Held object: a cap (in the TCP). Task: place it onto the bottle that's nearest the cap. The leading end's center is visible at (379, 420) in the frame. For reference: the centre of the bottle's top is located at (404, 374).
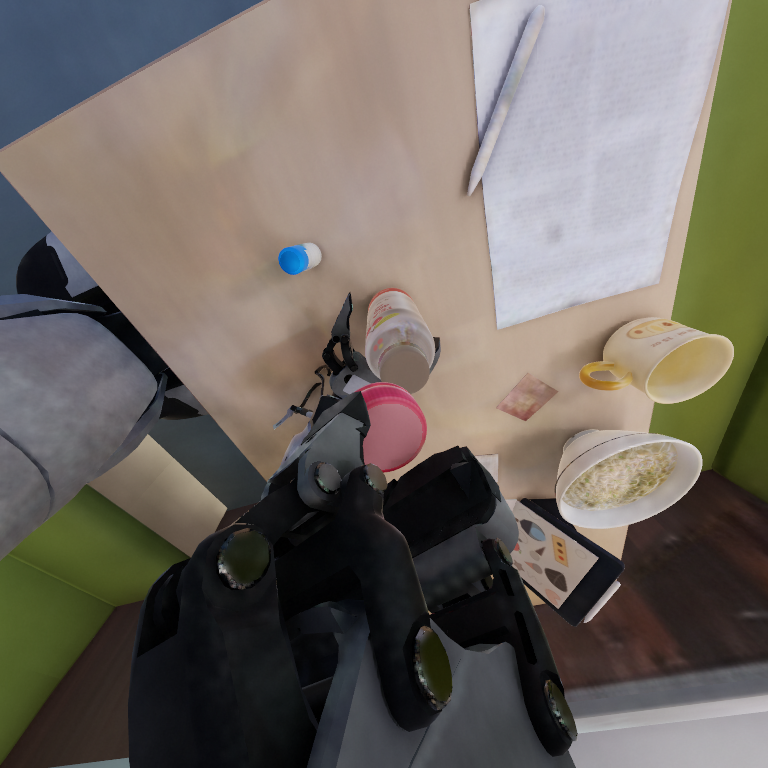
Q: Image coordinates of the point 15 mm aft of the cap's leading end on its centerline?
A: (385, 435)
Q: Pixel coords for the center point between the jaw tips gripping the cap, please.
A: (379, 433)
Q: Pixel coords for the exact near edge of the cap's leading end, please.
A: (372, 382)
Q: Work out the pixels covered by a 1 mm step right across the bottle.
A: 1.3
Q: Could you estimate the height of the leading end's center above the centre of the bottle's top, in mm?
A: 67.0 mm
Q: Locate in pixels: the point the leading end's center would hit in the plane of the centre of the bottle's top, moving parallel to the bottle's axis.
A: (377, 363)
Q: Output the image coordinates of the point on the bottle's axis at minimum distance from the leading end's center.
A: (417, 433)
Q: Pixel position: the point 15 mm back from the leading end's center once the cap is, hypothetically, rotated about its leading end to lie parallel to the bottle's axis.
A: (379, 440)
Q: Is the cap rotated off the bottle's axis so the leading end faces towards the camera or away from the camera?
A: Away
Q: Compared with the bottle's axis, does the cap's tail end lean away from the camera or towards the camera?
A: Towards
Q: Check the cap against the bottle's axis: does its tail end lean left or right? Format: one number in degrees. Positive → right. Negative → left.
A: 12
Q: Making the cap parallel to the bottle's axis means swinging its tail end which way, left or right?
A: Left
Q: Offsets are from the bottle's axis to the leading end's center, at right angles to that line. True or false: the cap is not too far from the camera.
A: True
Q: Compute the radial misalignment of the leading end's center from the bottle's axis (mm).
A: 22.4 mm
